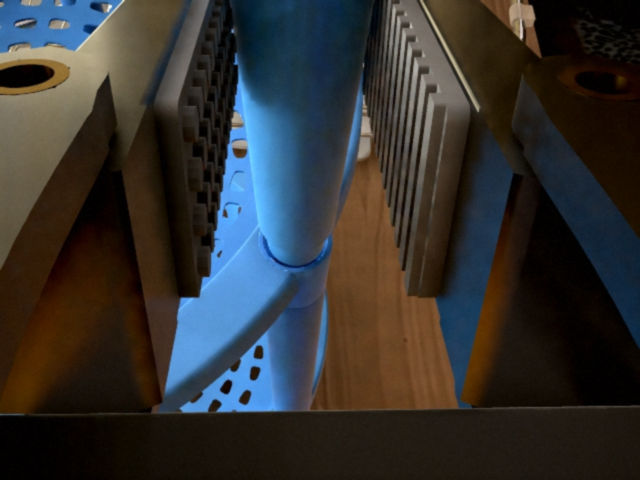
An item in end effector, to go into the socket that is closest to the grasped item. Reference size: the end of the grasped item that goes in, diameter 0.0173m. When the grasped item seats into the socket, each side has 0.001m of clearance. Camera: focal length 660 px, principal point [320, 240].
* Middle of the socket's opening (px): [295, 238]
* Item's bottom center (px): [295, 239]
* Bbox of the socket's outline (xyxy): [263, 211, 327, 267]
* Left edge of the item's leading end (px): [267, 238]
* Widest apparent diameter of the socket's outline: 64 px
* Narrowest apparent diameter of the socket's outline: 56 px
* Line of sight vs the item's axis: 20 deg
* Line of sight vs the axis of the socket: 28 deg
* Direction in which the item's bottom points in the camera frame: [-0.04, 0.34, 0.94]
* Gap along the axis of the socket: 3.1 mm
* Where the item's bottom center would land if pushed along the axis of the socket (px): [295, 243]

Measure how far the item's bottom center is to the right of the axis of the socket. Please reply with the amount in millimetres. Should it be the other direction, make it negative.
0.2

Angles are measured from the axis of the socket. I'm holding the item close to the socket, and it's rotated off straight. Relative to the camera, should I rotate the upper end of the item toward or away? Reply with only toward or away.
away

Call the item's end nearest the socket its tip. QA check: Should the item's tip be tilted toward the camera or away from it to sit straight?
The tip should be tilted 8° toward the camera.

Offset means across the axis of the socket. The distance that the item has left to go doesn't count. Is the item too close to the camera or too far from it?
Too close

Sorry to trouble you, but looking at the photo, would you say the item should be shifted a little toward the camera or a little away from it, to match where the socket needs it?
away
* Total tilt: 8 deg
